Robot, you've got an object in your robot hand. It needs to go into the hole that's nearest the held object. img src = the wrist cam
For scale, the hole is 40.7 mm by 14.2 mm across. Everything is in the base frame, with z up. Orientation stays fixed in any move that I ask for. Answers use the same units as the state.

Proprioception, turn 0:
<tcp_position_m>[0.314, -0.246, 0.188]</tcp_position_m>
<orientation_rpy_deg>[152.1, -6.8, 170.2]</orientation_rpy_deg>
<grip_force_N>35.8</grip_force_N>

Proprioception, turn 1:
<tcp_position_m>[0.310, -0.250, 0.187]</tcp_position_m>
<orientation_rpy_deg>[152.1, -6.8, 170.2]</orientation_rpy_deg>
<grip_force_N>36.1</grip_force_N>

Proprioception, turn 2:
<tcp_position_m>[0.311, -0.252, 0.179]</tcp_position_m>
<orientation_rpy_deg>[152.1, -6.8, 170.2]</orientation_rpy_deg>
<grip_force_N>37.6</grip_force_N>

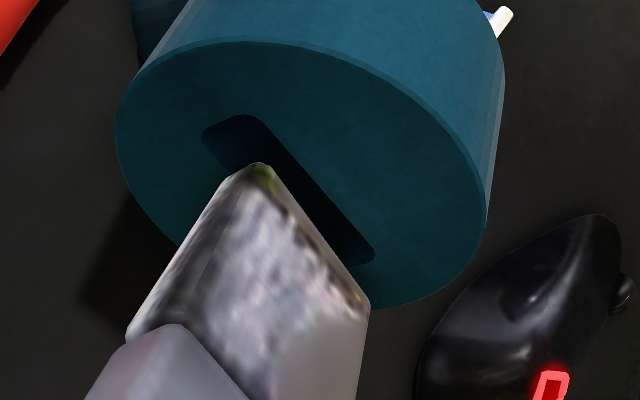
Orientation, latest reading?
[152.1, -6.8, 170.2]

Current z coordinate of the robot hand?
0.179 m

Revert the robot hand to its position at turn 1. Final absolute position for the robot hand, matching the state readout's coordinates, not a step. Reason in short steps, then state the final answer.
Now at [0.311, -0.252, 0.179]
Move by [-0.001, 0.002, 0.008]
x: 0.311 - 0.001 = 0.310
y: -0.252 + 0.002 = -0.250
z: 0.179 + 0.008 = 0.187
Answer: [0.310, -0.250, 0.187]

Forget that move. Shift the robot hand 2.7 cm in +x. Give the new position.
[0.338, -0.252, 0.179]
